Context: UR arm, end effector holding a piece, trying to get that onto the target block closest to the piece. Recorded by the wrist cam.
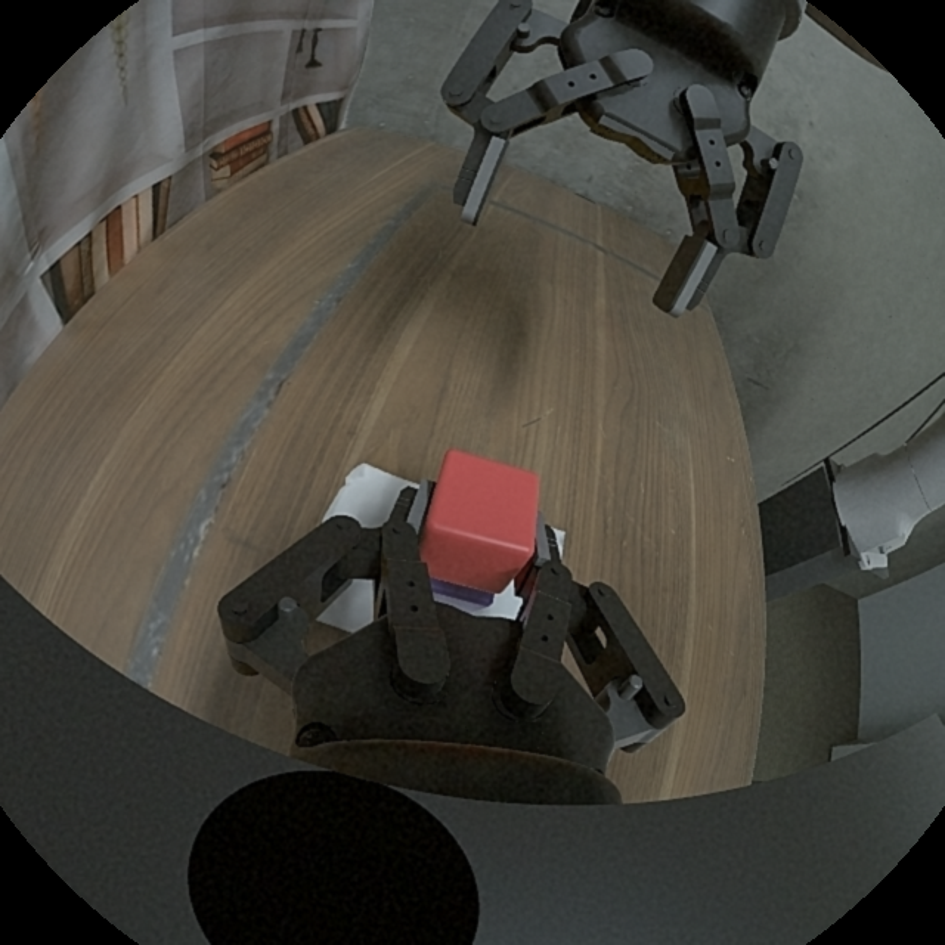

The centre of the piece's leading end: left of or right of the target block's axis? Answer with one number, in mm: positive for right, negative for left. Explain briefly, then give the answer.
Leading end at [464, 547], target block at [463, 557]
Gap along the axis ≈ 14.5 mm
Pushed straight on, it lands at [457, 555]
Its miss has a component of 5.8 px left
Scale that way ≈ 1.93 px/mm
Offset = 5.8 / 1.93 = 3.0 mm
So: -3.0
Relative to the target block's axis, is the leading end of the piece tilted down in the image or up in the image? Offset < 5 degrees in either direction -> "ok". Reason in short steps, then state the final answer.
Leading end at [464, 547]
30 mm back along its center line: [481, 512]
If it were straight, that would be at [484, 526]
The difference has a component of 14.4 px up in the image
At about 2.29 px/mm, that's 14.4 / 2.29 = 6.3 mm
Its tail end leans asin(6.3 / 30) = 12° that way, so its leading end points down in the image
So: Down
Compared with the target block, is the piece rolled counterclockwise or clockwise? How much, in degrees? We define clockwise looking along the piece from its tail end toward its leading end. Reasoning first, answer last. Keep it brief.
Across its leading end, its midline runs from [422, 535] to [505, 558]
Matched to the target block, that would run from [422, 535] to [505, 558]
So it's rolled about 0°
So: 0 degrees
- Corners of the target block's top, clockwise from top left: [434, 510], [506, 532], [492, 605], [414, 583]
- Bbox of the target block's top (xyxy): [414, 510, 506, 605]
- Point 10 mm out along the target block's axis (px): [468, 552]
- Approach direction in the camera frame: [-0.28, 0.44, 0.85]
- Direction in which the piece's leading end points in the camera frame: [-0.24, 0.62, 0.74]
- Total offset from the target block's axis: 3.1 mm
